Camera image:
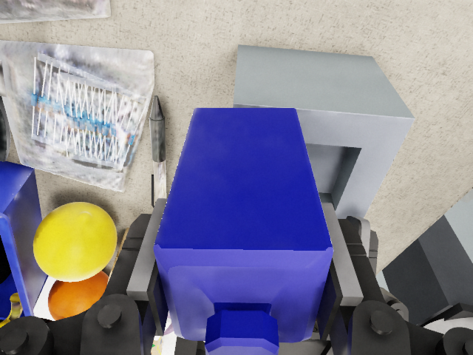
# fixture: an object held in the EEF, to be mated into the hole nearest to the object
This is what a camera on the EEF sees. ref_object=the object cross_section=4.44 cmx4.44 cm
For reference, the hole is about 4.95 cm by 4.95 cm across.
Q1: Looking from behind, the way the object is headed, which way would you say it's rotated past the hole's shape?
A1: Counterclockwise.

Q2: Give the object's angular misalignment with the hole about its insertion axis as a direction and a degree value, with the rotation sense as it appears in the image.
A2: anticlockwise 5.1 deg

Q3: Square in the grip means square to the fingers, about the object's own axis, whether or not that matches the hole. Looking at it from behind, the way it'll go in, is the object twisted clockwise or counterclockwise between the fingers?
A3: counterclockwise

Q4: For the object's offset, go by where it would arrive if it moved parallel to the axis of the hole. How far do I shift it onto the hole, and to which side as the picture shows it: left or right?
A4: 29.3 mm to the right

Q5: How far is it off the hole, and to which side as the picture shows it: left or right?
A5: 29.3 mm to the left

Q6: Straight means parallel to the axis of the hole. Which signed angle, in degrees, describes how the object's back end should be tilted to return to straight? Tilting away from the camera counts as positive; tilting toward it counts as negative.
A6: +4.4°

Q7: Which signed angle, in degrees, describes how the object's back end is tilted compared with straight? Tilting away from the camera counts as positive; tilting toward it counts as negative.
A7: -4.4°

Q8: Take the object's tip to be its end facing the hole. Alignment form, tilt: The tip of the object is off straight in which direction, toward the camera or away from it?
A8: The tip is off straight by 4.4° away from the camera.

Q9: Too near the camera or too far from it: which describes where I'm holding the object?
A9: Too near the camera.

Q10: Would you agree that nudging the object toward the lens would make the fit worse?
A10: Yes

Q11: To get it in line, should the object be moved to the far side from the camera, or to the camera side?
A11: To the far side from the camera, 36.8 mm.
